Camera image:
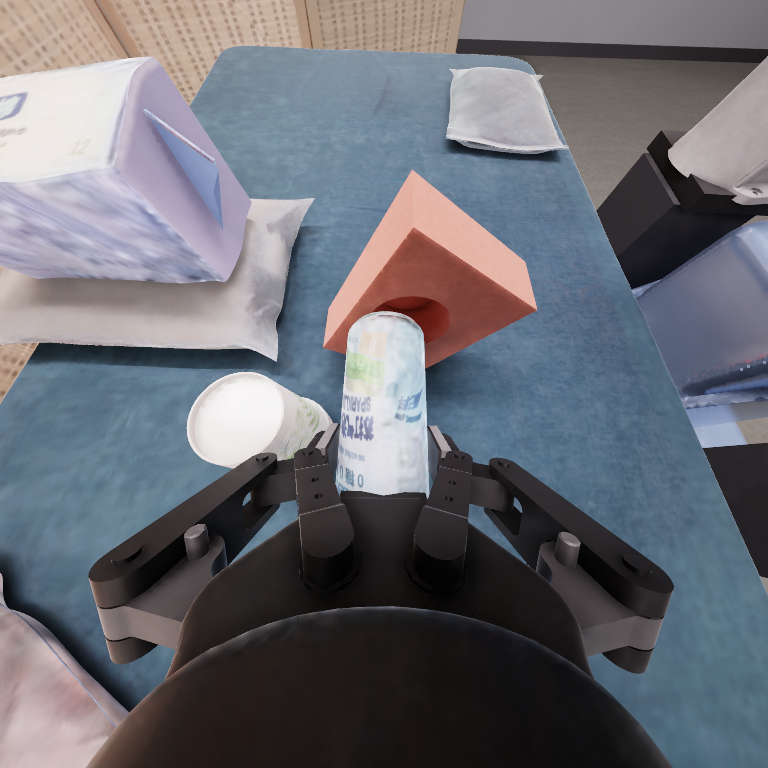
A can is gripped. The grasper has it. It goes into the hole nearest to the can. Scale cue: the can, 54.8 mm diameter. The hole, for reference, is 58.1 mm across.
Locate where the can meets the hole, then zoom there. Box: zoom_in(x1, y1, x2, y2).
zoom_in(220, 190, 500, 470)
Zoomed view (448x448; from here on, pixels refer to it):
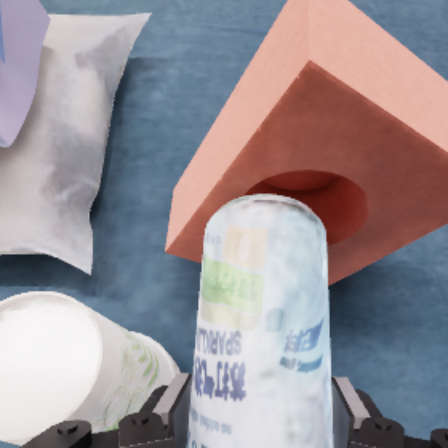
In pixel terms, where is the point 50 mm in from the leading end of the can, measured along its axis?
(263, 329)
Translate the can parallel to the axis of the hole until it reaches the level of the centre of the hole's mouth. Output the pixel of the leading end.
(265, 222)
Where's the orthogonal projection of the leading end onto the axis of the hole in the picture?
(302, 218)
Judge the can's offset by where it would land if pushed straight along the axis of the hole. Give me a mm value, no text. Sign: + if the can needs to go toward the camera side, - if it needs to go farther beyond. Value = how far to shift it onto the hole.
5.2
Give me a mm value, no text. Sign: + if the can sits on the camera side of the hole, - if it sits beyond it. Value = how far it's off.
-5.2
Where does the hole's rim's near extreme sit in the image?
(306, 170)
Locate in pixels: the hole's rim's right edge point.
(368, 216)
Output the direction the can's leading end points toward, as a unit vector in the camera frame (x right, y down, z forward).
[0.03, -0.95, 0.32]
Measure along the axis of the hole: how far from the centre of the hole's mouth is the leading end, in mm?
1.2 mm
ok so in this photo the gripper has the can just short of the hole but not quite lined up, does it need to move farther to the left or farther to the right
farther to the right
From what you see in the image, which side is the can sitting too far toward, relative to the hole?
The left
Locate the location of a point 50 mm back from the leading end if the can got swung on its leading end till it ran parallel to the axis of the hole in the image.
(262, 327)
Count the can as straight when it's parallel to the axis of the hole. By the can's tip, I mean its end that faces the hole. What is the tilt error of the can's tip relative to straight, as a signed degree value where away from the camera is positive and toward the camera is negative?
-2°
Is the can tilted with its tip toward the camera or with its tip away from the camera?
It's tilted 2° with its tip toward the camera.
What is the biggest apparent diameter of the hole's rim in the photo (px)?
132 px
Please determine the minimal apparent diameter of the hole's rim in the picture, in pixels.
79 px
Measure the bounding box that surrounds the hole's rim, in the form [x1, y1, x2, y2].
[237, 170, 369, 249]
